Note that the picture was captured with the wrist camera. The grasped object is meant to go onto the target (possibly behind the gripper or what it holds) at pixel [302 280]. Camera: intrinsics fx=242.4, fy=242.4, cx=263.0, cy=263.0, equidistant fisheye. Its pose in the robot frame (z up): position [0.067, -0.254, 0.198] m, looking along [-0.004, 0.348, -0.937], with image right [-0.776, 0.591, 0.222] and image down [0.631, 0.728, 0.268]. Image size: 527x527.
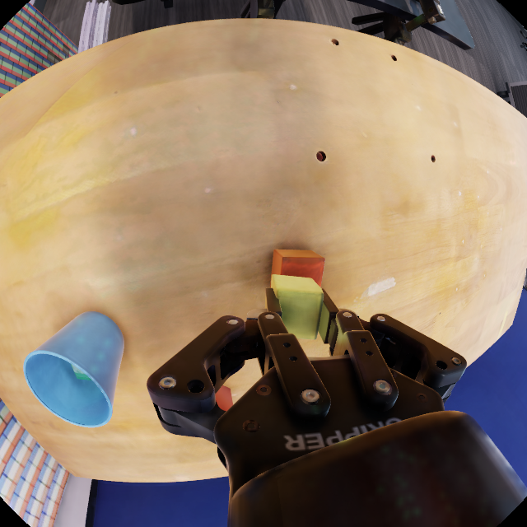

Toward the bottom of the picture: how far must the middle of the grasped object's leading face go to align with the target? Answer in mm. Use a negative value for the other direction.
-6.1

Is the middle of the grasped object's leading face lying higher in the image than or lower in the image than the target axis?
Lower
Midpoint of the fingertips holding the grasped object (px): (293, 300)
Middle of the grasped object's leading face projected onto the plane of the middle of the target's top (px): (283, 288)
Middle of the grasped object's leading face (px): (290, 296)

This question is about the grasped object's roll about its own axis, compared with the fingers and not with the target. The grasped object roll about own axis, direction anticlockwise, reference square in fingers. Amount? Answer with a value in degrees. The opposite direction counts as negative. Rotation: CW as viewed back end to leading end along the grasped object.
0

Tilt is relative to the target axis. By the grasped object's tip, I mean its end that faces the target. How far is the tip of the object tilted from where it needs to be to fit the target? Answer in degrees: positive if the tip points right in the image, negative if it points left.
+15°

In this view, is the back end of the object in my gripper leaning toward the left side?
Yes
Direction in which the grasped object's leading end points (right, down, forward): [0.04, -0.29, 0.96]

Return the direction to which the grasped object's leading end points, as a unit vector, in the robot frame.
[-0.22, 0.15, -0.96]

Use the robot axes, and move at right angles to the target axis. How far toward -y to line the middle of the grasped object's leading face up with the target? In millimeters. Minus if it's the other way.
-4.4

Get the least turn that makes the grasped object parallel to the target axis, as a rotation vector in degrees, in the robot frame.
[-9, -13, 0]

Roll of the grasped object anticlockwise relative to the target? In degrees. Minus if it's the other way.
2
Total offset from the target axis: 16.4 mm
